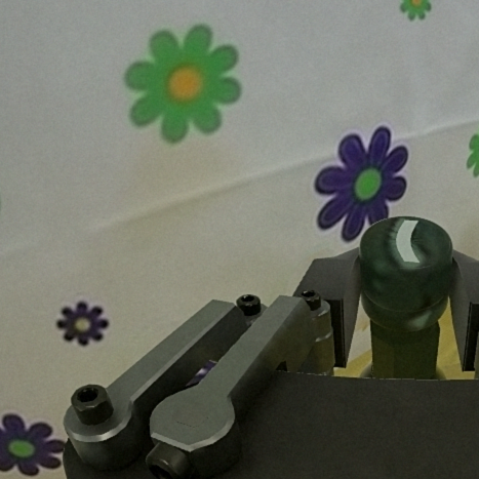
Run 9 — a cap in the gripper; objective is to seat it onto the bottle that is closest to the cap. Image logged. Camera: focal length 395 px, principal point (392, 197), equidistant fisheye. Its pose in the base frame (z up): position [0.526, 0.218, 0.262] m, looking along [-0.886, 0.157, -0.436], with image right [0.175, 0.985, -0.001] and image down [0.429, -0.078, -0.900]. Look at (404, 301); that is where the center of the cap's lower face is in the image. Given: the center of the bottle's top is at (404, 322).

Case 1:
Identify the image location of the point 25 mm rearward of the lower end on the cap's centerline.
(406, 248)
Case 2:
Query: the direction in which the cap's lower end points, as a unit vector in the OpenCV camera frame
[-0.01, 0.86, 0.51]
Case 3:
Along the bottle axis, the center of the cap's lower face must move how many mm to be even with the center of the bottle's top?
4.4 mm
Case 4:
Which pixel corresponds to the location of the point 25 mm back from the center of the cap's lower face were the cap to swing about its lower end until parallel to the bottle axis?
(405, 244)
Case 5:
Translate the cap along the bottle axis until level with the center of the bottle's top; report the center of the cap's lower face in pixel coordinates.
(404, 310)
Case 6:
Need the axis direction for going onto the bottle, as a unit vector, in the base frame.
[0.00, 0.00, -1.00]
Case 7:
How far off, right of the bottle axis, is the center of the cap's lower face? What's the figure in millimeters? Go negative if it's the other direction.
-0.1
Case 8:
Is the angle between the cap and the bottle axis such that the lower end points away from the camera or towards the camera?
away
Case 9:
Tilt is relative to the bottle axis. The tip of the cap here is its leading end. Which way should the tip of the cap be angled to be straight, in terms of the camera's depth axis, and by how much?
Toward the camera, 5°
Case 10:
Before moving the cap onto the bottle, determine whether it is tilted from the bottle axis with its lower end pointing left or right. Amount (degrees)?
left, 1°
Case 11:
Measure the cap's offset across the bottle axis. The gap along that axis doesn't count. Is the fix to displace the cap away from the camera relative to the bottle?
No
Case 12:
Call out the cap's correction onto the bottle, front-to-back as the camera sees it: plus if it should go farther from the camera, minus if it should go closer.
-6.3 mm
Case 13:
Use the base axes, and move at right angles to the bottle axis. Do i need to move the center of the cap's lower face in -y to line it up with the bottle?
yes
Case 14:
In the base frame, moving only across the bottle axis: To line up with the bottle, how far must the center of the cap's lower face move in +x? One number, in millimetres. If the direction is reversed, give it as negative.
6.2
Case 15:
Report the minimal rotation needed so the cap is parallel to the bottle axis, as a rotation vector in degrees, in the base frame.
[0, -5, 0]
